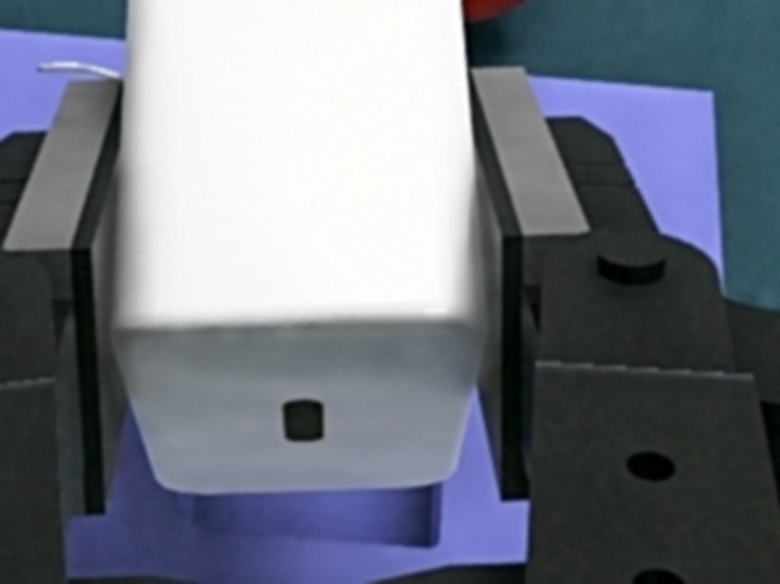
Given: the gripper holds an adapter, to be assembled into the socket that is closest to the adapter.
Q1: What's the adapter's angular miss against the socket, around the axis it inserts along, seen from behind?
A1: 7 degrees counterclockwise
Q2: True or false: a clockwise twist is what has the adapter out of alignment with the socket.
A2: False
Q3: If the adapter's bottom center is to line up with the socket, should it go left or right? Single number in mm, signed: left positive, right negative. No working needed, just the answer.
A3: -3.2
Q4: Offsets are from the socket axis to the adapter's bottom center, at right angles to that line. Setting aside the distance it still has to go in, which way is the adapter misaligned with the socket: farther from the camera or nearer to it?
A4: Nearer
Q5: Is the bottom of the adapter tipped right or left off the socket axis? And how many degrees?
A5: right, 1°
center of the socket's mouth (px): (327, 318)
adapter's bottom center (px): (302, 248)
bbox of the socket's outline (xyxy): [175, 119, 458, 550]
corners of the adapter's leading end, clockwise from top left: (188, 45), (408, 39), (437, 489), (175, 498)
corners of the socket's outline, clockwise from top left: (232, 119), (458, 139), (439, 550), (175, 524)
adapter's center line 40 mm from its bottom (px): (296, 78)
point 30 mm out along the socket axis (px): (331, 228)
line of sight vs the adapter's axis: 21°
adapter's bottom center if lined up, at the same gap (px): (332, 212)
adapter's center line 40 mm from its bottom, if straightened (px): (302, 81)
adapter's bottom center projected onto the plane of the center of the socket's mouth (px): (302, 350)
